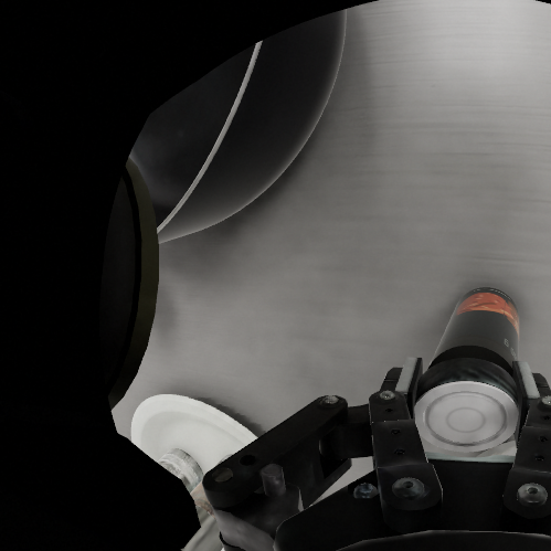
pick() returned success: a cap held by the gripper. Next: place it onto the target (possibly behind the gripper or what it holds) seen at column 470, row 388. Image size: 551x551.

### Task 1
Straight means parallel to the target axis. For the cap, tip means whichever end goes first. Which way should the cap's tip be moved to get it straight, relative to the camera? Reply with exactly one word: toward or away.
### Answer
away
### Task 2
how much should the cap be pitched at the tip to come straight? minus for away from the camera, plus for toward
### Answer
-15°
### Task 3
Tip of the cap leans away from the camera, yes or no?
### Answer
No
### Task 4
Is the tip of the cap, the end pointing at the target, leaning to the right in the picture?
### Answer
No
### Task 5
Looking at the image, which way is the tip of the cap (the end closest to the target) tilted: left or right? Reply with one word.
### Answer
left
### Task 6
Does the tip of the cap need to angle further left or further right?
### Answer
Further right
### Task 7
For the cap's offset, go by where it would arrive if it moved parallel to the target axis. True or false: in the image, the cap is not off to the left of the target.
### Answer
False
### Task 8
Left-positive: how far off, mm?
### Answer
1.1 mm
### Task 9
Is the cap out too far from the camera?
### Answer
No
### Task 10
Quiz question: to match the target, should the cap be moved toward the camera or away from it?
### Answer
Away from it
